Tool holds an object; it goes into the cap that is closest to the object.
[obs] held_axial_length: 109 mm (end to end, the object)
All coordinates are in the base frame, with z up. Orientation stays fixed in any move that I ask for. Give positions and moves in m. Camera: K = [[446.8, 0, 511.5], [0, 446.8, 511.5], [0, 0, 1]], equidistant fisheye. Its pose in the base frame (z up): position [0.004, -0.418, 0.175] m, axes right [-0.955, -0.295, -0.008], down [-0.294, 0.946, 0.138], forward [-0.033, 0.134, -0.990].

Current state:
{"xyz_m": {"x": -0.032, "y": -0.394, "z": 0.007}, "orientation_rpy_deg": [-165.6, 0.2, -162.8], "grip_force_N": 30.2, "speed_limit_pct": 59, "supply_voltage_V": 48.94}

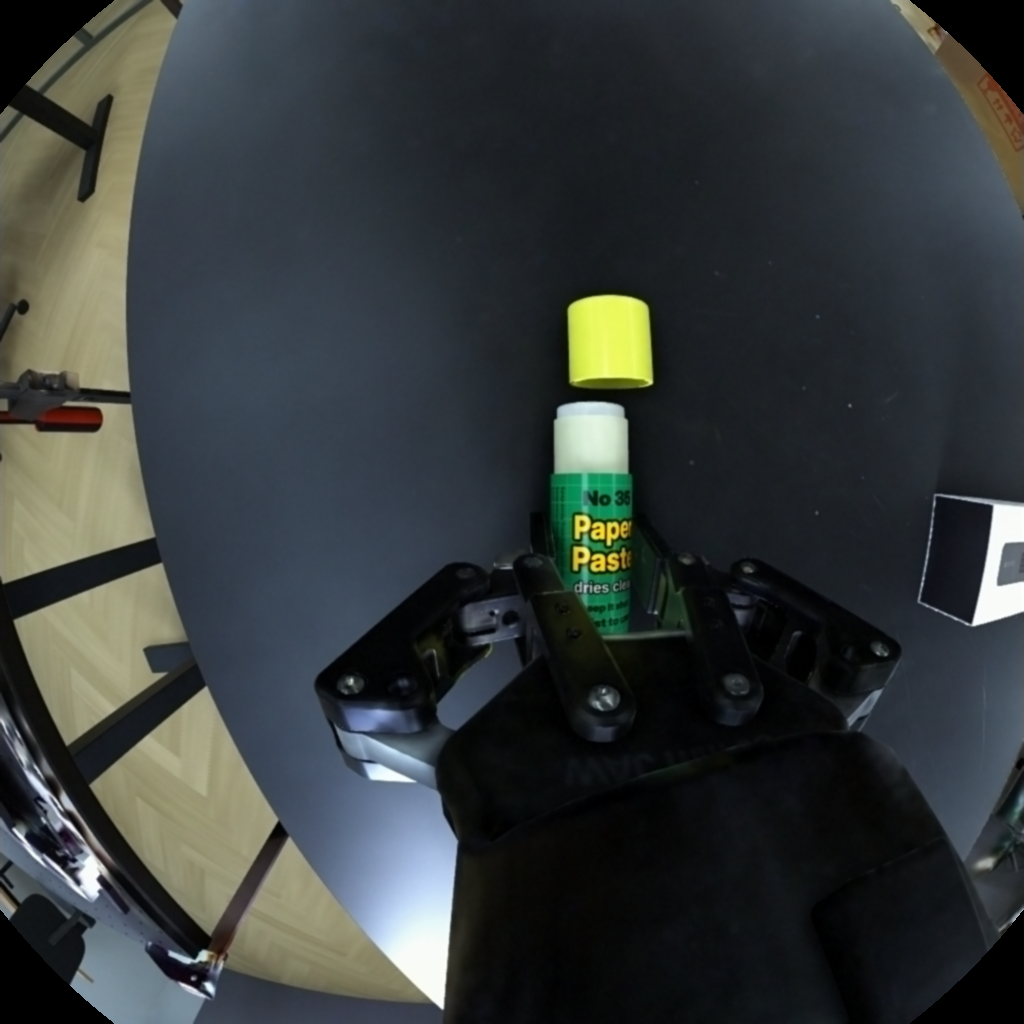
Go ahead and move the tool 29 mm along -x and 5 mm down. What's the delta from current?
{"x": -0.029, "y": 0.000, "z": -0.005}

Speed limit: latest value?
59%
